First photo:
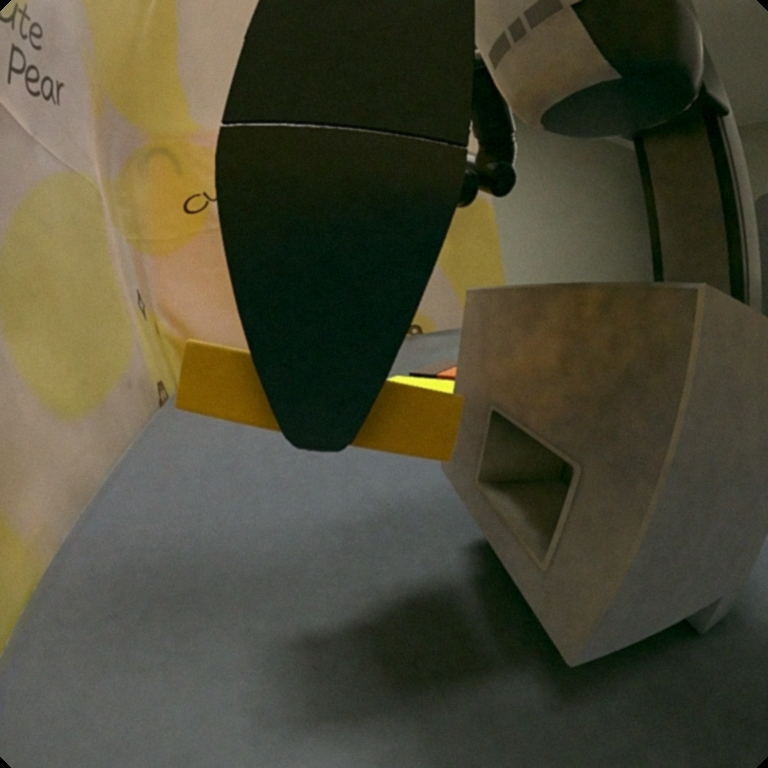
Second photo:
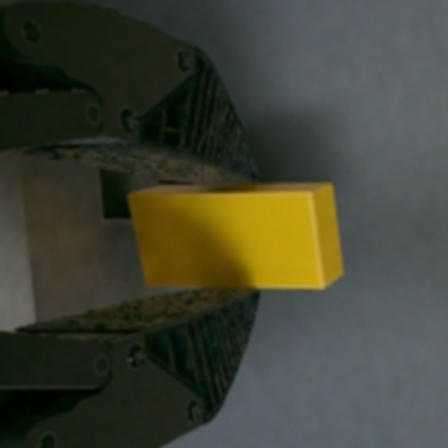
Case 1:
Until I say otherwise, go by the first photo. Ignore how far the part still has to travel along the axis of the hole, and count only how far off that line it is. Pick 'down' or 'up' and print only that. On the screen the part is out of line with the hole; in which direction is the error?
up
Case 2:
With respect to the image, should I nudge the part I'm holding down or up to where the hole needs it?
down
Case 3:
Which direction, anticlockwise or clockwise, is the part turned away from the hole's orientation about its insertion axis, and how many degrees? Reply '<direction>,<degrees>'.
anticlockwise,11
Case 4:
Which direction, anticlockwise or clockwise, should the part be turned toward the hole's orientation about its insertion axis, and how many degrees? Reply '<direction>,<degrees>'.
clockwise,11
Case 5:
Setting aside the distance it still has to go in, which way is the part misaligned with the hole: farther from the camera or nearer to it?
Farther
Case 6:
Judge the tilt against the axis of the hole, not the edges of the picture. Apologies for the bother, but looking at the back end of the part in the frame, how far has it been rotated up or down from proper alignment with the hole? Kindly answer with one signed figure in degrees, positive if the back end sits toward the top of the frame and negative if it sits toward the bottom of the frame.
+7°
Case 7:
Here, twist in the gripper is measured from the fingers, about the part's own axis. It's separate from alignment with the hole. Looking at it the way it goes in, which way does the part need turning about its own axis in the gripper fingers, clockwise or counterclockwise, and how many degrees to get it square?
14° clockwise
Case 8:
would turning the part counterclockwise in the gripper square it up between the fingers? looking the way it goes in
no
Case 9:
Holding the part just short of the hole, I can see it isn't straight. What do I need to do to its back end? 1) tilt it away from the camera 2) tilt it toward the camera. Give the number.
1
